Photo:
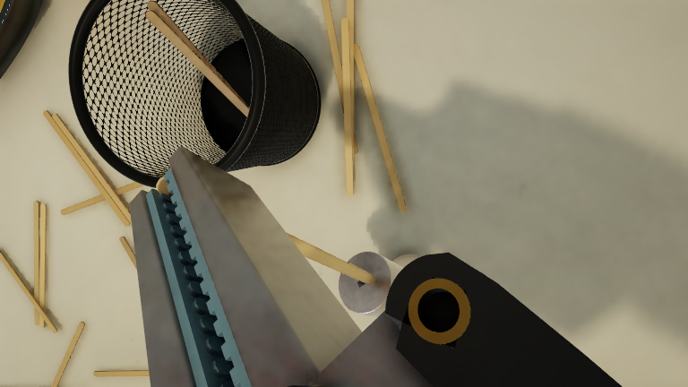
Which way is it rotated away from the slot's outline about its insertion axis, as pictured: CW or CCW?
CCW

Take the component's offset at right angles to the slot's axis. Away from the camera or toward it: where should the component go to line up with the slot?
Away from it

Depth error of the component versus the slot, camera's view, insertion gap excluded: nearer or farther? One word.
nearer

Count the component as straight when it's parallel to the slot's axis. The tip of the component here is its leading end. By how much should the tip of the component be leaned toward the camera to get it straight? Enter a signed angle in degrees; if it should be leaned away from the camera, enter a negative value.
2°
